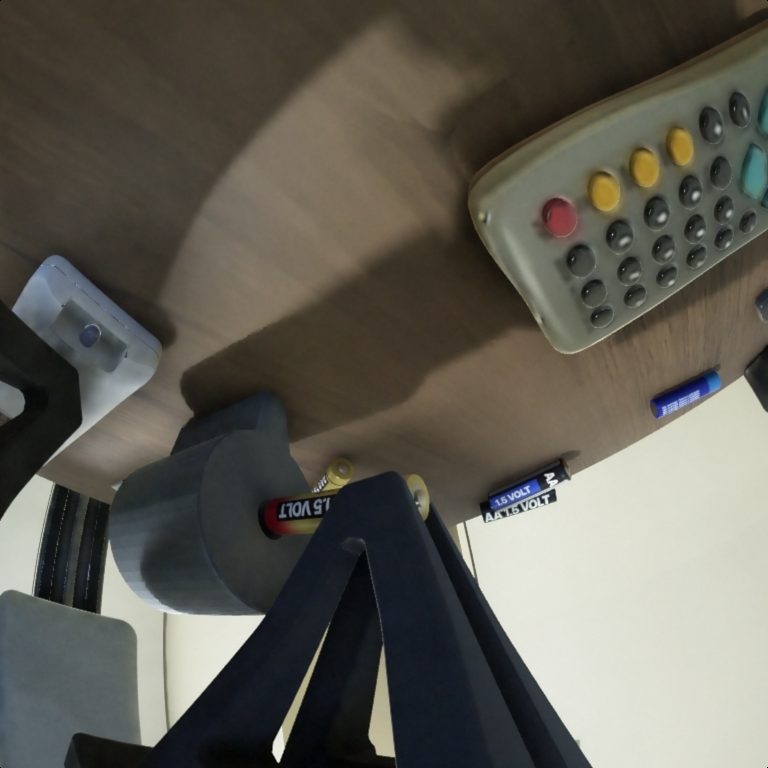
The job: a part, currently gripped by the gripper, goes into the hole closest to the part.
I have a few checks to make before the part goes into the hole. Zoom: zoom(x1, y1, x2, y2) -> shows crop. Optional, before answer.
zoom(240, 450, 360, 570)
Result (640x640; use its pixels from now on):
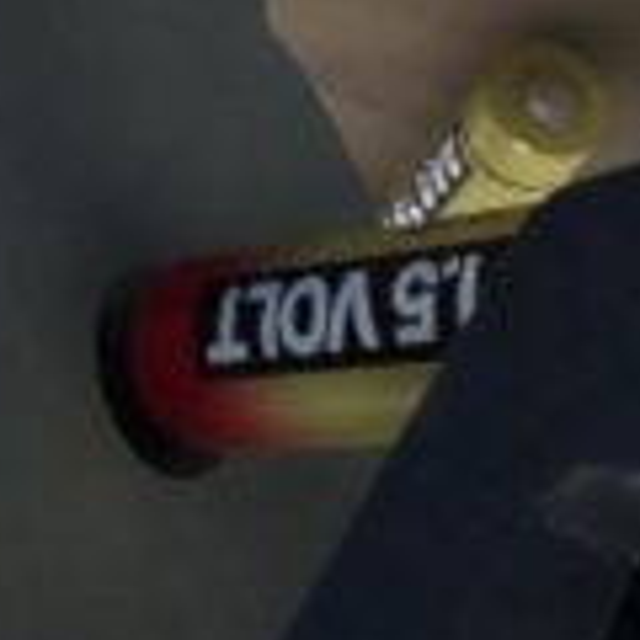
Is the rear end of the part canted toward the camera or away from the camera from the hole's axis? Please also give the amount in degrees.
toward, 13°
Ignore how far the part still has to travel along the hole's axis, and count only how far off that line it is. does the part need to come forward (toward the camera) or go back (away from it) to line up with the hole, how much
forward, 1.9 mm
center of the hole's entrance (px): (169, 370)
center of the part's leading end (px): (204, 353)
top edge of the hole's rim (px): (141, 260)
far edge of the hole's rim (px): (232, 355)
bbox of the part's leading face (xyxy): [126, 255, 277, 452]
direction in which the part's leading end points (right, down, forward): [-0.83, 0.29, 0.48]
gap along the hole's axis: 1.0 mm
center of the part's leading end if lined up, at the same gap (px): (184, 366)
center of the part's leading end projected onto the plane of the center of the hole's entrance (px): (188, 357)
